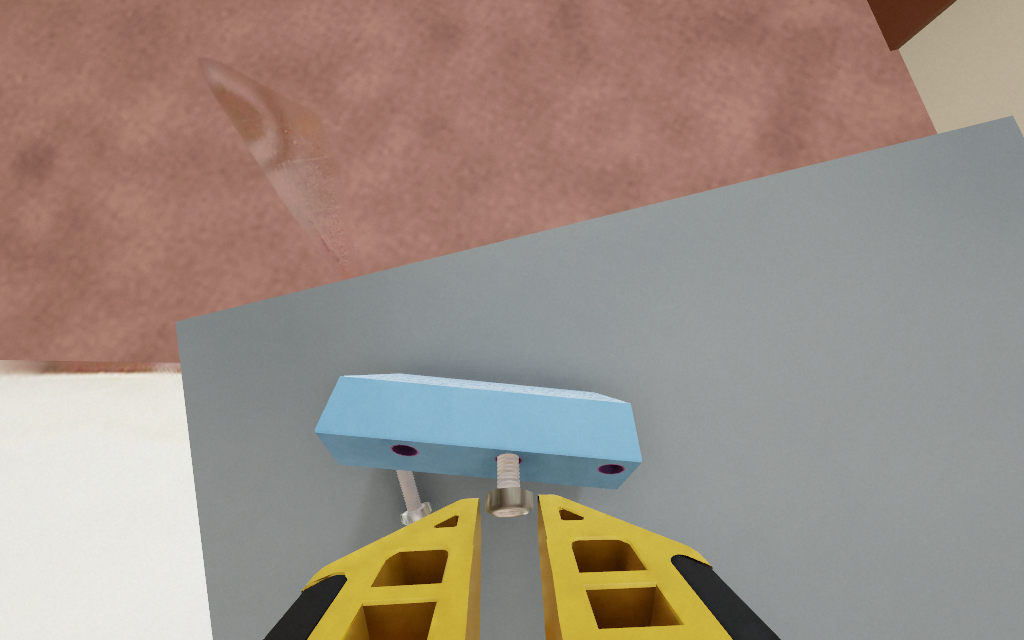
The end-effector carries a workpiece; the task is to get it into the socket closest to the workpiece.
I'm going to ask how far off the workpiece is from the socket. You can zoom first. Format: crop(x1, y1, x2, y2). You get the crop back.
crop(460, 450, 560, 550)
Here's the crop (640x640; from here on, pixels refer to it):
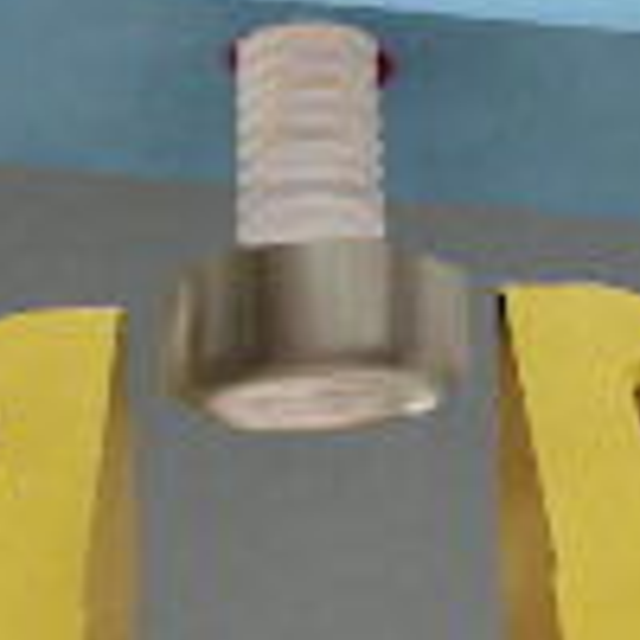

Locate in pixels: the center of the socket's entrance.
[310, 64]

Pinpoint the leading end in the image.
[306, 51]

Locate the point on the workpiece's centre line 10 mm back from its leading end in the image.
[313, 312]

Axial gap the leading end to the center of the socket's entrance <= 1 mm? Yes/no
Yes

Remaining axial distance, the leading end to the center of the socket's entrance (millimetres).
0.4 mm

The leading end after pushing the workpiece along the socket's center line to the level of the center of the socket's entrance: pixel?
[307, 40]

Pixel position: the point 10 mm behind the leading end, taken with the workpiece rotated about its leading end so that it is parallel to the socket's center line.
[289, 311]

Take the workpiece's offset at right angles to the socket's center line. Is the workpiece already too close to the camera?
Yes

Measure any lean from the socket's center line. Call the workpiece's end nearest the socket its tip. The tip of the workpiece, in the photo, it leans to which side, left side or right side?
left

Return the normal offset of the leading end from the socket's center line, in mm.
2.5 mm
